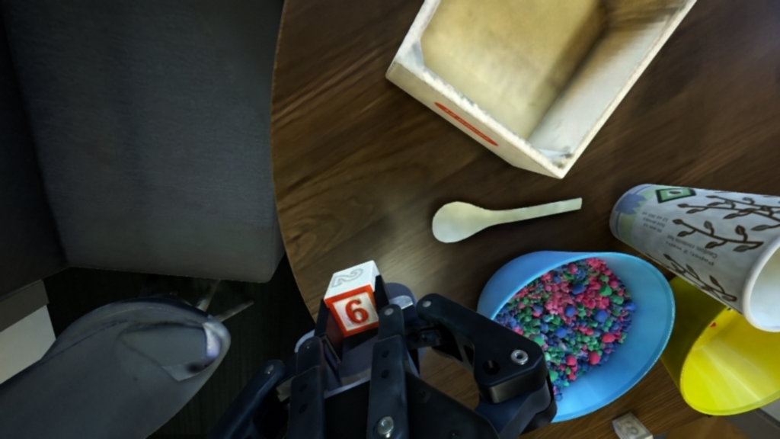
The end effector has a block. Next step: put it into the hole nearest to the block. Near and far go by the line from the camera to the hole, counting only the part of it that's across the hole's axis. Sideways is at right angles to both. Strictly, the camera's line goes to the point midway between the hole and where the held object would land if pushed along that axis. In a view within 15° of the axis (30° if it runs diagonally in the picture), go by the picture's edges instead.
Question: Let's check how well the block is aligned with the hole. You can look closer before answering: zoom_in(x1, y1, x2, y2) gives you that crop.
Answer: zoom_in(310, 270, 430, 390)
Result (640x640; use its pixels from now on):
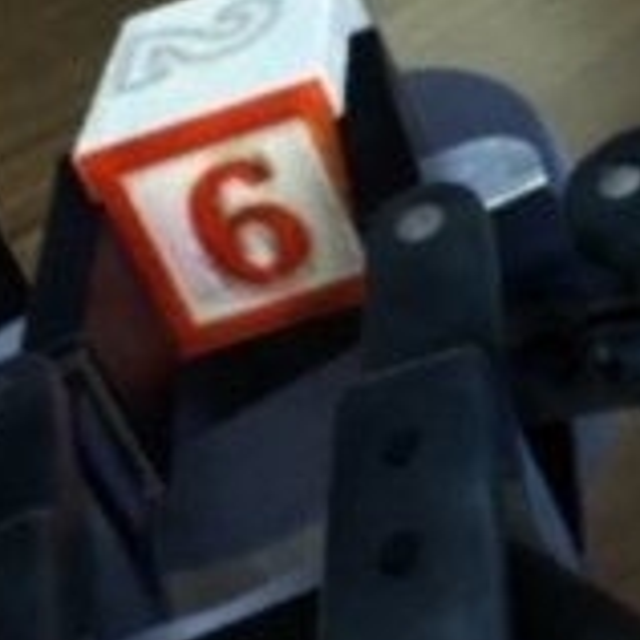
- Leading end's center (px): (308, 240)
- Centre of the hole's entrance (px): (290, 279)
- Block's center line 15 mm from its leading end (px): (261, 142)
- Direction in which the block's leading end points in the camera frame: [0.35, 0.89, 0.30]
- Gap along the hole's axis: 4.4 mm
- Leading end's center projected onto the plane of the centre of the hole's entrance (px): (326, 264)

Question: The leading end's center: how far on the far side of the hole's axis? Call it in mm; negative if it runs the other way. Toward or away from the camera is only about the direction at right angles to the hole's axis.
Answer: -2.6

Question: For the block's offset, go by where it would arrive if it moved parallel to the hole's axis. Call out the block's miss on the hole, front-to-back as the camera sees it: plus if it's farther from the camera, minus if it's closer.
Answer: -2.6 mm

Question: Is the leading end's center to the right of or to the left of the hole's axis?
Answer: Right

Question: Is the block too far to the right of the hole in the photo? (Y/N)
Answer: Y

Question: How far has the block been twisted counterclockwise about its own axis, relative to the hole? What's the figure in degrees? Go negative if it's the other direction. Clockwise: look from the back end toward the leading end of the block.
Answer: -7

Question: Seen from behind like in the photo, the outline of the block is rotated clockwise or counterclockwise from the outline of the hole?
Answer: clockwise

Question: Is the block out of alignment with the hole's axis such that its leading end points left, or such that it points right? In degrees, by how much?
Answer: 10° left

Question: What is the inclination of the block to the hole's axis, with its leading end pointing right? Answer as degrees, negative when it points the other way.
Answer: -10

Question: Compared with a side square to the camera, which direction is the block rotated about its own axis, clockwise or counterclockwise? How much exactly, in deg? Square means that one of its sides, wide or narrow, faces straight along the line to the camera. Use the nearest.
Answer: 20° clockwise
